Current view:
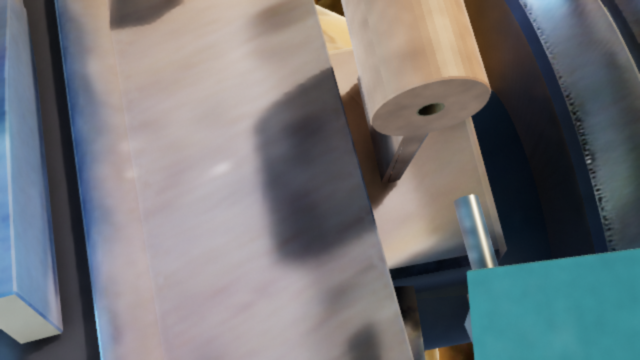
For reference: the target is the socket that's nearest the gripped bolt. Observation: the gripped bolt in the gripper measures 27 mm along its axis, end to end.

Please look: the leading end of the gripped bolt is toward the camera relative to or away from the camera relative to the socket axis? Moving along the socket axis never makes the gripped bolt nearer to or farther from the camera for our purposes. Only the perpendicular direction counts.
toward
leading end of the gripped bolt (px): (465, 199)
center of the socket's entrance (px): (430, 109)
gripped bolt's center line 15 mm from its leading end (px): (482, 259)
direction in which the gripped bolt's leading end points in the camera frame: [-0.19, -0.92, 0.34]
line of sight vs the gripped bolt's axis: 74 degrees
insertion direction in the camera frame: [-0.19, -0.92, 0.35]
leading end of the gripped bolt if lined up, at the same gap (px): (457, 208)
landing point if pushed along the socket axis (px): (437, 97)
